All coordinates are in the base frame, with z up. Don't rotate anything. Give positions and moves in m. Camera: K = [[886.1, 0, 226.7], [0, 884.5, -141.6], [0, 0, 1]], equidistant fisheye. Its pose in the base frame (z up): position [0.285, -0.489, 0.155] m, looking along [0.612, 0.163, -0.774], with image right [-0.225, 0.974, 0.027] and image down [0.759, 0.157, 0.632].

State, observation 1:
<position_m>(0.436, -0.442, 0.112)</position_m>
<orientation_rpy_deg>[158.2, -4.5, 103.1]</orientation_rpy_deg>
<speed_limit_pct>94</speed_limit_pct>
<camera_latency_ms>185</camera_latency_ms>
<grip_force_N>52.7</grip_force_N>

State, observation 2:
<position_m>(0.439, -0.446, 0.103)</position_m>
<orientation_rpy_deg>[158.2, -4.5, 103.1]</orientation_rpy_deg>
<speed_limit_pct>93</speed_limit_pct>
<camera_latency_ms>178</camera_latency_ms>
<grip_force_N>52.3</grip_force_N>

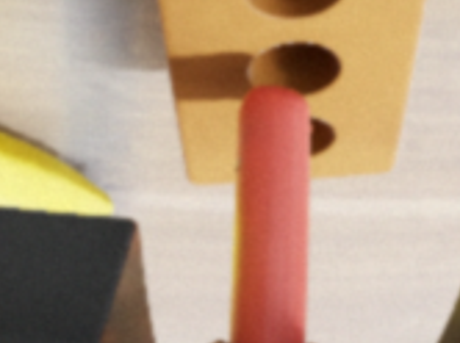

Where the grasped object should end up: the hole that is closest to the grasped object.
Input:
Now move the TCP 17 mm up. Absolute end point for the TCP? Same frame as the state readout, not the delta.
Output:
(0.439, -0.446, 0.120)
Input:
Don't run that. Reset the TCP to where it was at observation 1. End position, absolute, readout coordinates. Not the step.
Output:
(0.436, -0.442, 0.112)
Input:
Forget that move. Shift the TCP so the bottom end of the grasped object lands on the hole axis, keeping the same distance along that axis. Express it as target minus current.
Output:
(-0.001, 0.004, 0.000)
